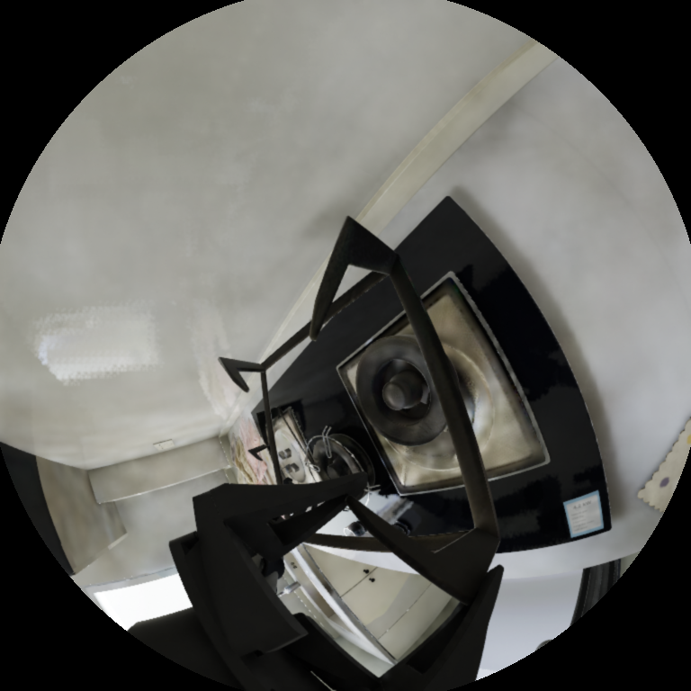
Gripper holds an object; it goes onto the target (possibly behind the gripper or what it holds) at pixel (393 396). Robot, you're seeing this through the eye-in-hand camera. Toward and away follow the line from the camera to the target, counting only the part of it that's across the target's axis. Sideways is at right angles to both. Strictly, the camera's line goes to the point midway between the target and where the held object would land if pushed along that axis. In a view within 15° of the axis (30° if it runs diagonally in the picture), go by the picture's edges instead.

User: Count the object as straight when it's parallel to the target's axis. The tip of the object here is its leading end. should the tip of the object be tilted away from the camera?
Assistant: no
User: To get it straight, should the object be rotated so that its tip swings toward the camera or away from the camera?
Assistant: Toward the camera
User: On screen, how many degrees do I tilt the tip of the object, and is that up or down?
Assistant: 15°, up
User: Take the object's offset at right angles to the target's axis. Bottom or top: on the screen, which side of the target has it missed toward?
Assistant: bottom
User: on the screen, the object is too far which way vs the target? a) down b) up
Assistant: a
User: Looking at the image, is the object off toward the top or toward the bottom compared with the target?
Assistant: It's off toward the bottom of the image.
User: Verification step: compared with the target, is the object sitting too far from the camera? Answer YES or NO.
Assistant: YES
